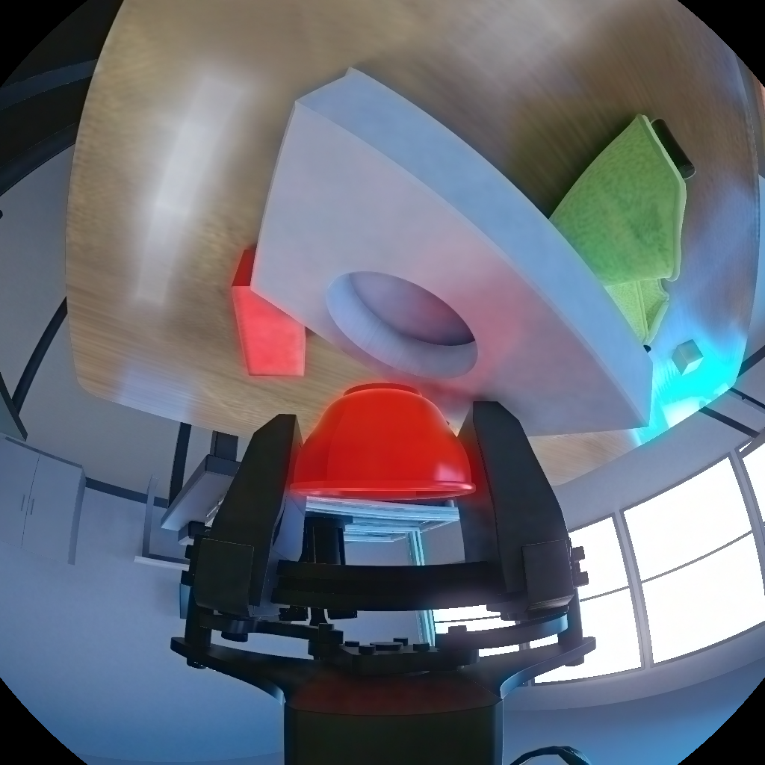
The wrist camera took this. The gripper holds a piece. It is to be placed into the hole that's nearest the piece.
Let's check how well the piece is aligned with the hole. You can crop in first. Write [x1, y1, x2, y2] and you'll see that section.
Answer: [190, 200, 600, 610]
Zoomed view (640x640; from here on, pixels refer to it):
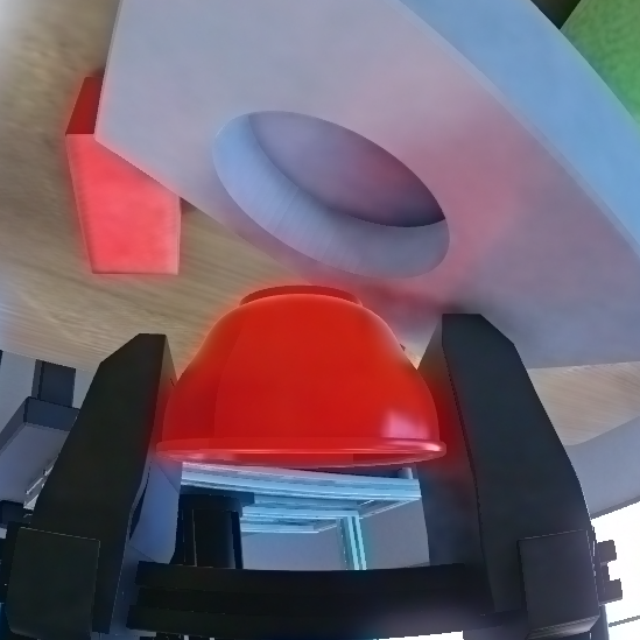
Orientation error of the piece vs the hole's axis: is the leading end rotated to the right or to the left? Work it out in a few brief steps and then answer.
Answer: Leading end at (300, 308)
20 mm back along its center line: (300, 421)
If it were straight, that would be at (249, 409)
The difference has a component of 50.9 px to the right
At about 5.98 px/mm, that's 50.9 / 5.98 = 8.5 mm
Its back end leans asin(8.5 / 20) = 25° that way, so its leading end points to the left
Final answer: left
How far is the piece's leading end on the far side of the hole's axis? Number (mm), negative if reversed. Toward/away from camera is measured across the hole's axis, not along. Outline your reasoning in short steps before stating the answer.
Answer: Leading end at (300, 308), hole at (325, 206)
Gap along the axis ≈ 9.7 mm
Pushed straight in, it lands at (323, 263)
Its miss has a component of 51.0 px further from the camera
Scale that way ≈ 2.66 px/mm
Offset = 51.0 / 2.66 = 19.2 mm
Final answer: +19.2
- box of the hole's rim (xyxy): [213, 111, 449, 279]
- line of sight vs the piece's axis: 70 degrees
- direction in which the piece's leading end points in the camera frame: [0.00, -0.92, 0.38]
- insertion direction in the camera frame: [0.43, -0.83, 0.35]
